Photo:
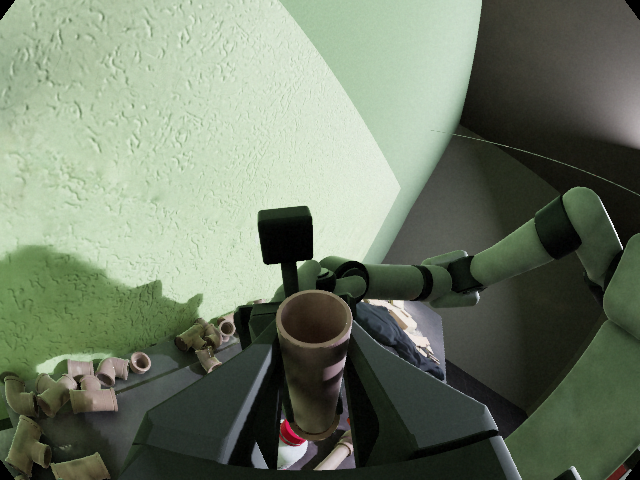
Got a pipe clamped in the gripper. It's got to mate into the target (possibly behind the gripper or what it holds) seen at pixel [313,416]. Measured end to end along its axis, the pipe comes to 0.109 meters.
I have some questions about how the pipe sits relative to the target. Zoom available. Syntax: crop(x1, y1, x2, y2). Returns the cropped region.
crop(250, 340, 390, 480)
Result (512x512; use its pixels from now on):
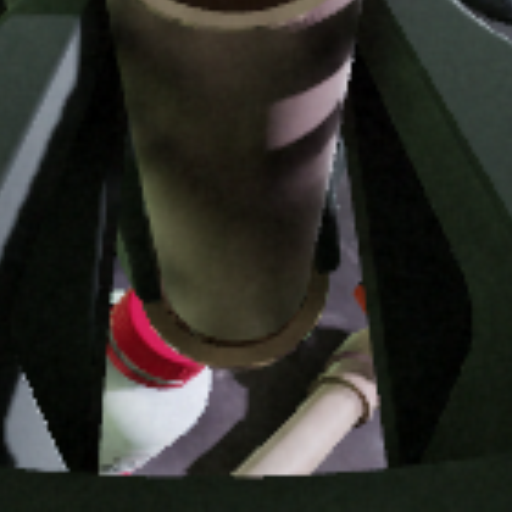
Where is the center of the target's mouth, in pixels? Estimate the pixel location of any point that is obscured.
(233, 278)
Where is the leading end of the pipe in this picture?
(235, 275)
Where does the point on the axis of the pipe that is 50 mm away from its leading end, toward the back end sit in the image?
(235, 171)
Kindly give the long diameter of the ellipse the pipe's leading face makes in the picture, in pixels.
145 px
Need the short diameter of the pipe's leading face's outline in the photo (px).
127 px
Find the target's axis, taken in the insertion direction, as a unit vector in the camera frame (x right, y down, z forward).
[-0.01, 0.78, 0.62]
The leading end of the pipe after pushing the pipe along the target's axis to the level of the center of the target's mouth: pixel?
(236, 287)
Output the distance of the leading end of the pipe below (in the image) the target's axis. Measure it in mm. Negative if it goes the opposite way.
2
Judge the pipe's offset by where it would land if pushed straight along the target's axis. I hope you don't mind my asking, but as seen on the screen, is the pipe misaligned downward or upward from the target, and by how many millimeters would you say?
Downward, 2 mm
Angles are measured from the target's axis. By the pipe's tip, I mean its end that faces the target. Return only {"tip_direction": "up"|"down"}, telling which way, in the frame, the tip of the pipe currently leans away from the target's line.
{"tip_direction": "down"}
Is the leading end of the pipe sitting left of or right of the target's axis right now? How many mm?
right, 1 mm
